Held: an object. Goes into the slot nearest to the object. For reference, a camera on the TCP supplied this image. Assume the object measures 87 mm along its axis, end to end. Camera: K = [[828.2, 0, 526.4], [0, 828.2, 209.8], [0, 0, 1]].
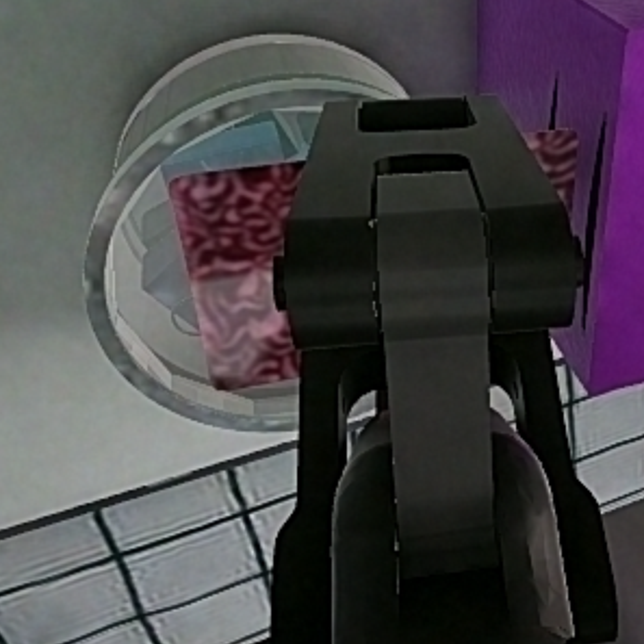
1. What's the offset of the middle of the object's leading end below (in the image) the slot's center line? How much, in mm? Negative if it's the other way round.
0.1

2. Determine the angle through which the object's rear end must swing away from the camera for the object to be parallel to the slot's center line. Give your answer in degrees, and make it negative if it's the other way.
-4

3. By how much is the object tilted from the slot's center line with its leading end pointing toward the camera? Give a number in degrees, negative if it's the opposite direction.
4

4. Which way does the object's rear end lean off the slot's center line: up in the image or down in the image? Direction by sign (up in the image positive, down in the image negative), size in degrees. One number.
1
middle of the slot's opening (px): (590, 229)
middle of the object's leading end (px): (571, 232)
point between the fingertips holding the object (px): (416, 267)
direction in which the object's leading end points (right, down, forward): [0.95, -0.13, 0.27]
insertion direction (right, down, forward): [0.93, -0.14, 0.34]
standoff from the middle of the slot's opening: 5.0 mm
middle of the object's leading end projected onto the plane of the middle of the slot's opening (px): (590, 229)
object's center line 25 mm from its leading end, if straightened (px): (473, 248)
